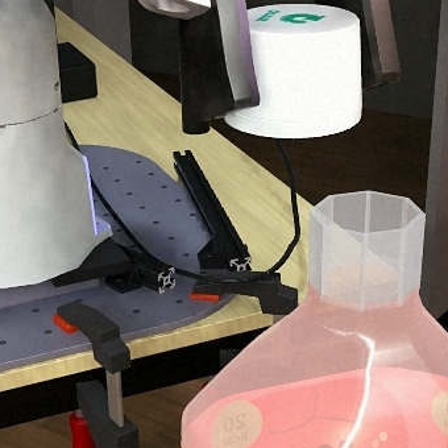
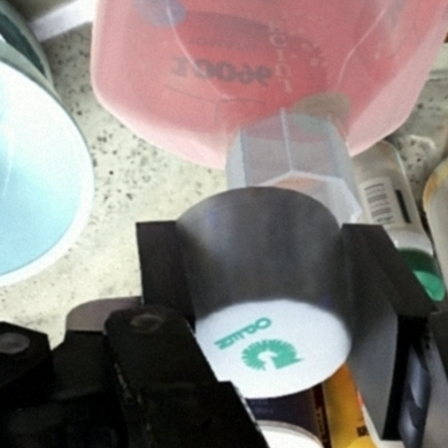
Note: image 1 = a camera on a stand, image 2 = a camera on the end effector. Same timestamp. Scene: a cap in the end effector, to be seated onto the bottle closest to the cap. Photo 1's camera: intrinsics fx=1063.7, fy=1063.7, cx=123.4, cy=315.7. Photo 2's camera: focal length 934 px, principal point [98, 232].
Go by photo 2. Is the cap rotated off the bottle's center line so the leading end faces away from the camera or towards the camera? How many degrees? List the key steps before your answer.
If it were straight, the cap would be seen about 48° from end-on
It's seen about 49° from end-on
Its rear end leans 49 - 48 = 1° away from the camera, so its leading end points towards the camera
So: towards, 1 degree
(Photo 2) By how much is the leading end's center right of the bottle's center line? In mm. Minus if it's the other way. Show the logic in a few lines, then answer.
Leading end at [251, 248], bottle at [295, 217]
Gap along the axis ≈ 22.5 mm
Pushed straight on, it lands at [242, 166]
Its miss has a component of 45.9 px left
Scale that way ≈ 4.91 px/mm
Offset = 45.9 / 4.91 = 9.3 mm
So: -9.3
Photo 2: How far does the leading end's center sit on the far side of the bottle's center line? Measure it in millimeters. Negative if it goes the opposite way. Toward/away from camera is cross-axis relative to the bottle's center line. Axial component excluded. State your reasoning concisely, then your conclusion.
Photo 2: leading end at [251, 248], bottle at [295, 217]
Photo 1: leading end at [291, 115], bottle at [366, 212]
Let g be the gap along the axis, d the offset away from photo 2's camera, and s the offset to the right in photo 2
s ≈ -9.3 mm
In photo 2 it looks 4.3 mm out along the axis: 0.72 g + 0.69 d + 0.02 s = 4.3
In photo 1 it looks 22.6 mm out along the axis: 0.92 g - 0.28 d + 0.29 s = 22.6
Solving: g = 22.4 mm, d = -16.8 mm
So: -16.8
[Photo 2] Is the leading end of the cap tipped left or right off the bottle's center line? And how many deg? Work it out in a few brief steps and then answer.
Leading end at [251, 248]
20 mm back along its center line: [262, 335]
If it were straight, that would be at [260, 334]
The difference has a component of 1.6 px right
At about 5.94 px/mm, that's 1.6 / 5.94 = 0.3 mm
Its rear end leans asin(0.3 / 20) = 1° that way, so its leading end points left
So: left, 1 degree
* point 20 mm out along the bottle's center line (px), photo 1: [370, 133]
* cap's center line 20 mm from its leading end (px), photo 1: [294, 32]
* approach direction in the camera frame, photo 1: [0.07, 0.87, 0.48]
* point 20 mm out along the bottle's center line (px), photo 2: [307, 289]
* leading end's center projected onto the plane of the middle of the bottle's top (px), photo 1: [290, 202]
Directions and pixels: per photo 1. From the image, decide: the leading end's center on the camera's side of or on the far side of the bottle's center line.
far side
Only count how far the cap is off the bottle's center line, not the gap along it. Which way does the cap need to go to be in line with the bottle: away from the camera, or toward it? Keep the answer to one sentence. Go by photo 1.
It needs to go toward the camera.
